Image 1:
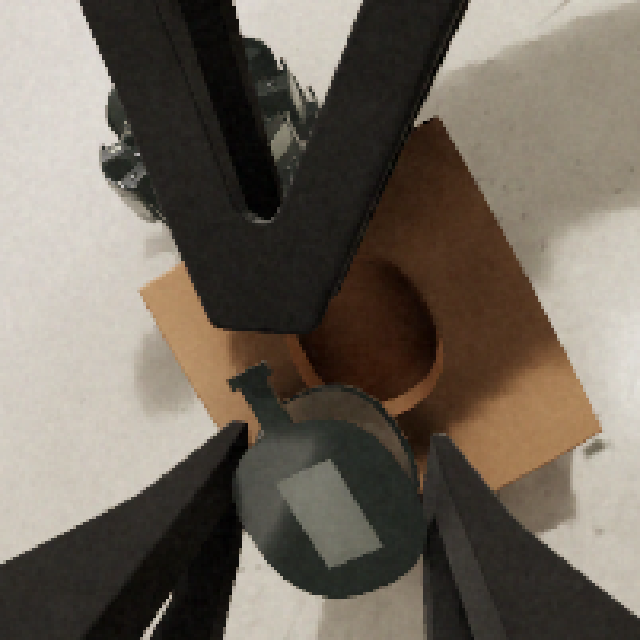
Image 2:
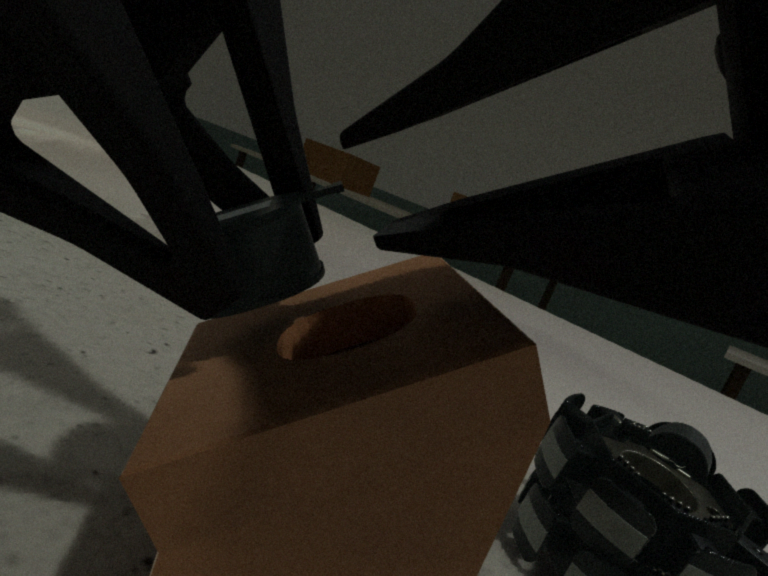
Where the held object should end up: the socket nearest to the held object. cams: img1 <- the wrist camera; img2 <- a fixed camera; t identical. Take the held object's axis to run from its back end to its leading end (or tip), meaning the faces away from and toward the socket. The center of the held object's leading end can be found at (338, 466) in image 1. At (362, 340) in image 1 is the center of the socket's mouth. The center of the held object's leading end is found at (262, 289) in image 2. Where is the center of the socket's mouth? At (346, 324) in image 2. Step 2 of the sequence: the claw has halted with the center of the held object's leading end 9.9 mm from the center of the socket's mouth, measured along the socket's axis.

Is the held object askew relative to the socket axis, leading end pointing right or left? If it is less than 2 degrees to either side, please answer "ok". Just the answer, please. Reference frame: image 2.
ok
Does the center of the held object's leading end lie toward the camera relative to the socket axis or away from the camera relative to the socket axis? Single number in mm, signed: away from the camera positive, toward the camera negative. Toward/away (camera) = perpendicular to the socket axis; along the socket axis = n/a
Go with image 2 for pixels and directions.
16.6
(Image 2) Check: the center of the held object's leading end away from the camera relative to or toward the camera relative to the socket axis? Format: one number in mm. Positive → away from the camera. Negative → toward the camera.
16.6
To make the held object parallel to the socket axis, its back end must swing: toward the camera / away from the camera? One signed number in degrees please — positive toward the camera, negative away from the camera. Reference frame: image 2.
-1
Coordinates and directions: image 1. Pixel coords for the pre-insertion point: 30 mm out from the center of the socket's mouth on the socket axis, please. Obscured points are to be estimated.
(353, 380)
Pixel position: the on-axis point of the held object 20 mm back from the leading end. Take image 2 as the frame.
(234, 215)
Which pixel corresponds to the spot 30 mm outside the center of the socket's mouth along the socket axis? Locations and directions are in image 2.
(307, 201)
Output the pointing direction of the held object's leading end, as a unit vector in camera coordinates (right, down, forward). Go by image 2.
[0.26, 0.90, 0.34]
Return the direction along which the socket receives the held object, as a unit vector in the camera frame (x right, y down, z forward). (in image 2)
[0.26, 0.91, 0.33]
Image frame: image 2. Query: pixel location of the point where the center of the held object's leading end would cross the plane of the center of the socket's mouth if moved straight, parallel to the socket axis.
(275, 324)
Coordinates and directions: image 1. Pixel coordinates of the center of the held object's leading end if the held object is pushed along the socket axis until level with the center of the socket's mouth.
(342, 448)
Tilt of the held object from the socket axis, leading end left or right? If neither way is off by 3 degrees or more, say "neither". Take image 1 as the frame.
neither
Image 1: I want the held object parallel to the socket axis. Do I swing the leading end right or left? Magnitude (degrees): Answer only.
right, 1 degree
